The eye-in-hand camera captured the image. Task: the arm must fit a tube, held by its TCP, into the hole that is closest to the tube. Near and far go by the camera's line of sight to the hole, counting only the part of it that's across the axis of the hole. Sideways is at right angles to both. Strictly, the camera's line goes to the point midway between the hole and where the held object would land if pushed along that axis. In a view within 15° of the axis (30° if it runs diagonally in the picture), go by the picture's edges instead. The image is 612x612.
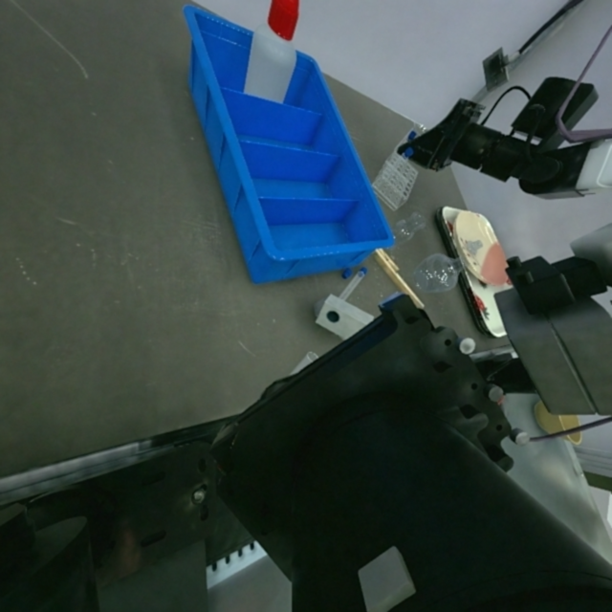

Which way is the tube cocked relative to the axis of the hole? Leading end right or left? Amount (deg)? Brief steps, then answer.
Leading end at [312, 357]
10 mm back along its center line: [307, 364]
If it were straight, that would be at [308, 364]
The difference has a component of 1.4 px left
At about 1.11 px/mm, that's 1.4 / 1.11 = 1.3 mm
Its tail end leans asin(1.3 / 10) = 7° that way, so its leading end points right
Final answer: 7 deg right
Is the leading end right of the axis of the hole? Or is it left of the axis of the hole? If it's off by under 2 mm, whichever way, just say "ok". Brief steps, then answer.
Leading end at [312, 357], hole at [333, 316]
Gap along the axis ≈ 78.2 mm
Pushed straight in, it lands at [337, 316]
Its miss has a component of 3.4 px right
Scale that way ≈ 0.82 px/mm
Offset = 3.4 / 0.82 = 4.1 mm
Final answer: Right
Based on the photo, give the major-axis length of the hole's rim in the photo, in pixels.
12
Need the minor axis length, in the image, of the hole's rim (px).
10
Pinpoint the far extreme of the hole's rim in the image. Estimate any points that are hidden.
[330, 320]
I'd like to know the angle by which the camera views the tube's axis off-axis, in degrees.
54
